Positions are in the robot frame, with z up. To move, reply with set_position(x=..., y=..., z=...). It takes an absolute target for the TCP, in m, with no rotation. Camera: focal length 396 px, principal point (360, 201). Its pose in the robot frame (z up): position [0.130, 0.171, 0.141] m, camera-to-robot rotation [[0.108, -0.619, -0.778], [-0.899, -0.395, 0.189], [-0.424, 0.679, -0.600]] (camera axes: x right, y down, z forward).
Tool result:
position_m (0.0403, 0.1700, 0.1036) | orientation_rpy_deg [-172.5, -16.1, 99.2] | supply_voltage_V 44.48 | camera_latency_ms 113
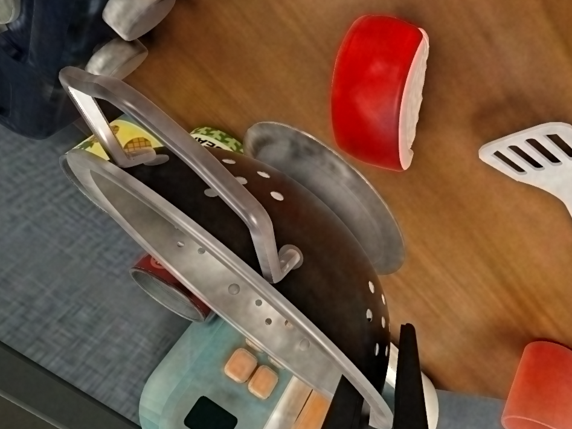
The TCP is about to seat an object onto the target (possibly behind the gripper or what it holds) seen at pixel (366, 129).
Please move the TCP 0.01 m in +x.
set_position(x=0.0503, y=0.1700, z=0.1036)
